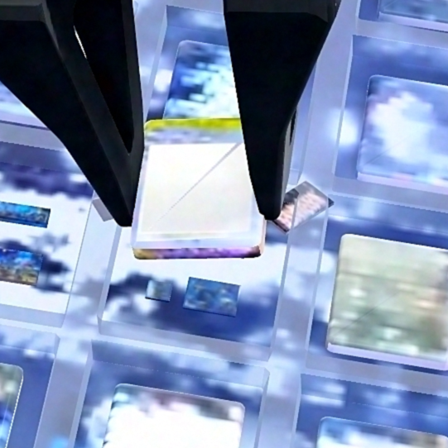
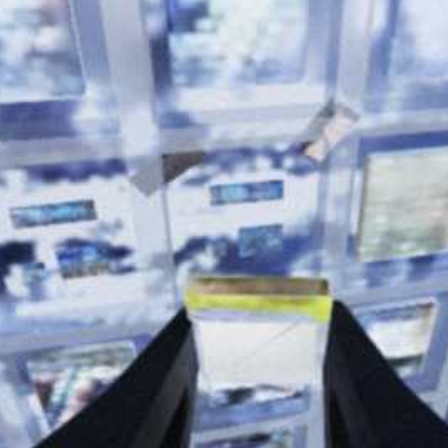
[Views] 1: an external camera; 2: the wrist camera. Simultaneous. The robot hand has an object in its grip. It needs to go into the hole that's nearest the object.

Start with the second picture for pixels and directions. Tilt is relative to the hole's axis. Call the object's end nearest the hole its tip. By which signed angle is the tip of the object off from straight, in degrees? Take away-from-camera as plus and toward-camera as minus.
-8.0°
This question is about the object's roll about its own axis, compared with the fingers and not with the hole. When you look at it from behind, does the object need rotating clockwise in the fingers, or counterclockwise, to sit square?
clockwise
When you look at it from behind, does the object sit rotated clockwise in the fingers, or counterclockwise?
counterclockwise
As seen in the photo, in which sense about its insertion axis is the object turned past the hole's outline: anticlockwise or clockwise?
anticlockwise
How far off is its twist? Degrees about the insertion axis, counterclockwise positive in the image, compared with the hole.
+2.8
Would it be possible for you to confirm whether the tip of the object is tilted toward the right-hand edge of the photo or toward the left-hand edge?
It is tilted toward the right-hand edge.
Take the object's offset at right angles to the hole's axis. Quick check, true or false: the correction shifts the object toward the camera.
True
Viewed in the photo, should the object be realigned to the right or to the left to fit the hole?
Right
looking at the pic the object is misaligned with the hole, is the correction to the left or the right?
to the right
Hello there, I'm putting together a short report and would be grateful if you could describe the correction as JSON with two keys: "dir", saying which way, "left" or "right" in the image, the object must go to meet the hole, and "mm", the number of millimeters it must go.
{"dir": "right", "mm": 1.1}
